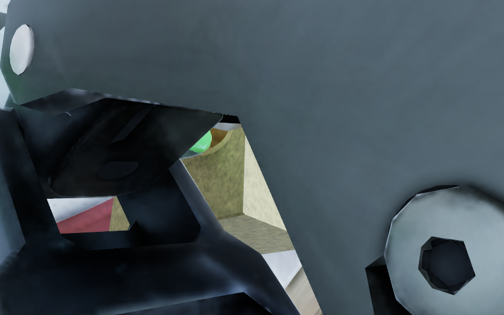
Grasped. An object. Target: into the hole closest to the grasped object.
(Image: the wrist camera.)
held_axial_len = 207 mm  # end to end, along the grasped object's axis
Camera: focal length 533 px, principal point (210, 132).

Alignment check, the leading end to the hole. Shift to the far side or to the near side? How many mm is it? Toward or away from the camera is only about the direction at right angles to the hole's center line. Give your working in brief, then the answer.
Leading end at (207, 139), hole at (211, 122)
Gap along the axis ≈ 3.2 mm
Pushed straight in, it lands at (215, 143)
Its miss has a component of 13.3 px to the near side
Scale that way ≈ 2.34 px/mm
Offset = 13.3 / 2.34 = 5.7 mm
So: Far side, 5.7 mm
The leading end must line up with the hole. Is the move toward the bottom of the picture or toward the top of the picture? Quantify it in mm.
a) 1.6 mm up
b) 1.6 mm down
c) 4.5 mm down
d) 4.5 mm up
d
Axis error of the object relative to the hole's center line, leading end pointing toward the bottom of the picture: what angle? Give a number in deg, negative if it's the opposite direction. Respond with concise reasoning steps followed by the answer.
Leading end at (207, 139)
10 mm back along its center line: (178, 134)
If it were straight, that would be at (180, 126)
The difference has a component of 8.4 px toward the bottom of the picture
At about 3.91 px/mm, that's 8.4 / 3.91 = 2.1 mm
Its rear end leans asin(2.1 / 10) = 12° that way, so its leading end points toward the top of the picture
So: -12
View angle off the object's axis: 49 degrees
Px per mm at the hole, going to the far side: 2.3
